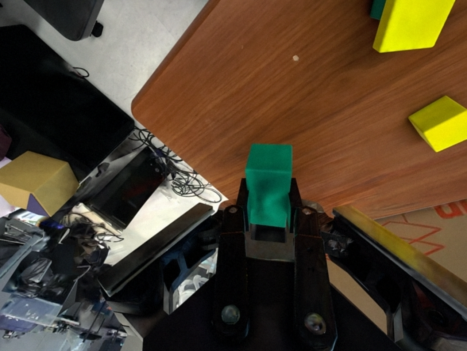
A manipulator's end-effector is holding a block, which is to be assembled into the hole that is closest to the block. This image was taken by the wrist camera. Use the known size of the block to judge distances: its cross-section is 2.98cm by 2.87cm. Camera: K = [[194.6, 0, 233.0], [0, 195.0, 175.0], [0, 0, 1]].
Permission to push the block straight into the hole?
Not yet. Roll the block 2° anticlockwise, as seen from its rear end. Then slide it straight in.
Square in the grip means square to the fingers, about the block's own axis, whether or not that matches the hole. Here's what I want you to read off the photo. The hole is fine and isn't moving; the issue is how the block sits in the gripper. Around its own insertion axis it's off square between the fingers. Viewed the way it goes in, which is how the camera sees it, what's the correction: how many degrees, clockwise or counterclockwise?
6 degrees counterclockwise
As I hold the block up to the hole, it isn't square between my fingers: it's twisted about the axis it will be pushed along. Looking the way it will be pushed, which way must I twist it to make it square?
Counterclockwise
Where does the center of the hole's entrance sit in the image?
(269, 225)
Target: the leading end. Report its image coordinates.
(268, 211)
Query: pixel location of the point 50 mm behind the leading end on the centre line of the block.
(269, 167)
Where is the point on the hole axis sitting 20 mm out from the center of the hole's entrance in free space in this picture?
(268, 212)
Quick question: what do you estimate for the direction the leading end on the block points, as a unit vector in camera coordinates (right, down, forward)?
[0.11, 0.73, 0.67]
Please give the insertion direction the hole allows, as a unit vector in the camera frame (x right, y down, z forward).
[0.13, 0.73, 0.67]
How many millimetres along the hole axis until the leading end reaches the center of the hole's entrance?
21.9 mm
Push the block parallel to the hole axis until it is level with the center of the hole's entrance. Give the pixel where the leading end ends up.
(269, 225)
